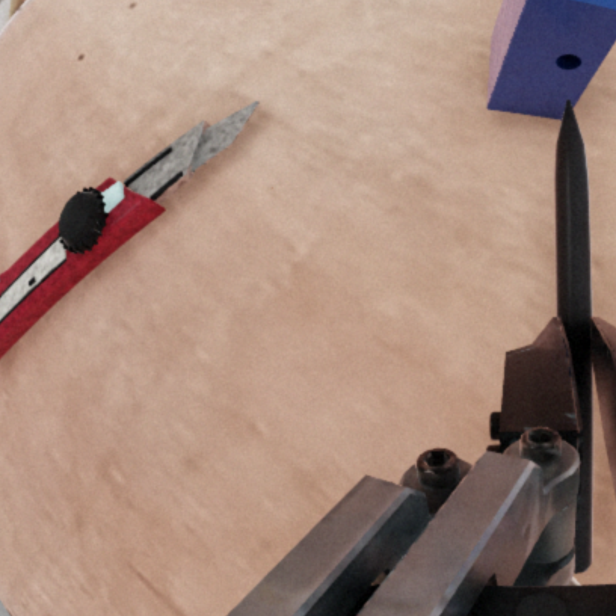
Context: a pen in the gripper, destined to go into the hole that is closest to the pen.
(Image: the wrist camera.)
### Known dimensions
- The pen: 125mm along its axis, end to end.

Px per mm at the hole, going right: 3.5

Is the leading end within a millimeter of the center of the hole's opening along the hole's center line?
No
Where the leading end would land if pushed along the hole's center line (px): (567,58)

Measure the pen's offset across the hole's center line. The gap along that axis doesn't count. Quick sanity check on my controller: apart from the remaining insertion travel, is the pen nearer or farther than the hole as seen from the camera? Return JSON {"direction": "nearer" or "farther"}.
{"direction": "nearer"}

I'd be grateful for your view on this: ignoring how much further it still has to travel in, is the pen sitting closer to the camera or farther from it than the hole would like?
closer
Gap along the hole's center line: 15.2 mm
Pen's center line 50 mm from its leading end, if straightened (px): (570,273)
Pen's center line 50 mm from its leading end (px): (573,278)

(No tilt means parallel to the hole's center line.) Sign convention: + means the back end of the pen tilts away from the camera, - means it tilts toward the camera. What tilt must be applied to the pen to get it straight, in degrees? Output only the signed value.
-7
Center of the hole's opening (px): (568,62)
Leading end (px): (568,100)

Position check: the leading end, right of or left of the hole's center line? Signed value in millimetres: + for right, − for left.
-0.2
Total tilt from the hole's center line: 7°
